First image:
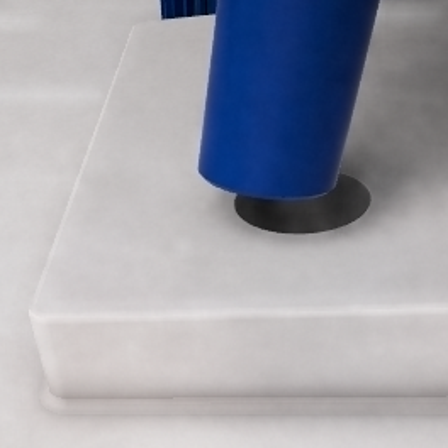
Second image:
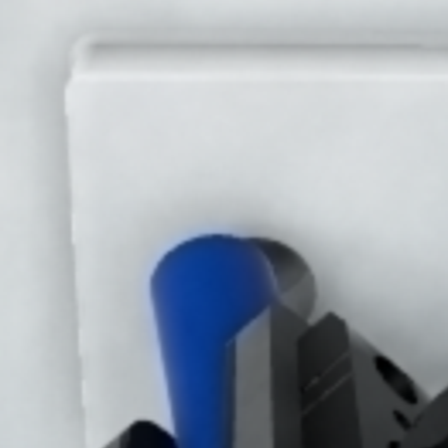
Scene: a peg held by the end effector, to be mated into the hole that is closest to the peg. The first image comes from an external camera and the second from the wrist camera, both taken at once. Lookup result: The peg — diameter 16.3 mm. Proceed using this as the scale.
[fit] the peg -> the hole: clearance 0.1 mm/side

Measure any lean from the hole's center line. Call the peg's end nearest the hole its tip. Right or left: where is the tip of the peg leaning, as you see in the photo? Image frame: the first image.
left
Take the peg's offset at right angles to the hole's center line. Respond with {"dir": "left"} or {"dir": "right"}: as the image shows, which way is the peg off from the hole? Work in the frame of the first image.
{"dir": "left"}
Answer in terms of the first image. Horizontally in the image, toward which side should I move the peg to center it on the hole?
The right.
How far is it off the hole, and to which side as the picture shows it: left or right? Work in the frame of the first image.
4.4 mm to the left
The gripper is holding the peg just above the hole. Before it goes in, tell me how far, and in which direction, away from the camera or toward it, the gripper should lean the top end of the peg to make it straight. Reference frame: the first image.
10 degrees, toward the camera
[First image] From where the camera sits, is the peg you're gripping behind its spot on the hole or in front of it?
In front
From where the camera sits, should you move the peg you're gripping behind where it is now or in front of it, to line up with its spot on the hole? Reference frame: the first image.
Behind
